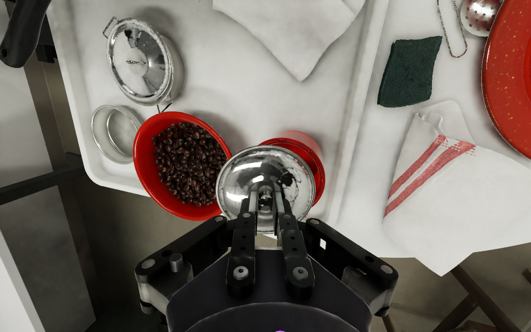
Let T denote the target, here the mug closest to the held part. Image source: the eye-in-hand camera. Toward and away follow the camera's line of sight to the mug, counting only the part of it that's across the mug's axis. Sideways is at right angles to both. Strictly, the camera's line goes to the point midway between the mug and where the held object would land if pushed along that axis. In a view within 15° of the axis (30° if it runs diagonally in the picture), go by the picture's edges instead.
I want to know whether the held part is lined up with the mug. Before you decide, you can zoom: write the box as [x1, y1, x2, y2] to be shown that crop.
[140, 80, 320, 260]
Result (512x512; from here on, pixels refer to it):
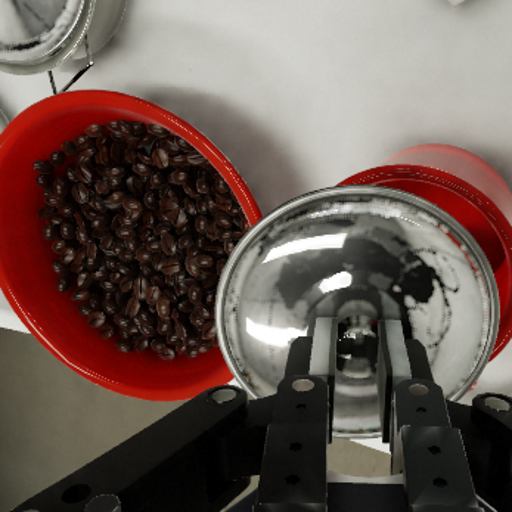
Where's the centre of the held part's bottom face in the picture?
(357, 319)
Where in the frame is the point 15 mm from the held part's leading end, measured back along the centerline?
(358, 342)
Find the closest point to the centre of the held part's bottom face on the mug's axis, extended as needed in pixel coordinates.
(383, 325)
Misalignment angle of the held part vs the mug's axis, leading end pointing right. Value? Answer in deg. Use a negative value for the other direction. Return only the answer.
-14.7
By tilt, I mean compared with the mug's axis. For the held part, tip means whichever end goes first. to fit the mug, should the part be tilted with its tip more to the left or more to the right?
right
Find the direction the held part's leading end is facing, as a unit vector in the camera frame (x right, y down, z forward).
[-0.01, -0.35, 0.94]
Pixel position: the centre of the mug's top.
(403, 285)
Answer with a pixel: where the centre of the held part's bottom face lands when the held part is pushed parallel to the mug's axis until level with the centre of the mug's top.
(381, 280)
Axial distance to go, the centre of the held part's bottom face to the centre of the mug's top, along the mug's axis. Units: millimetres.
34.0 mm
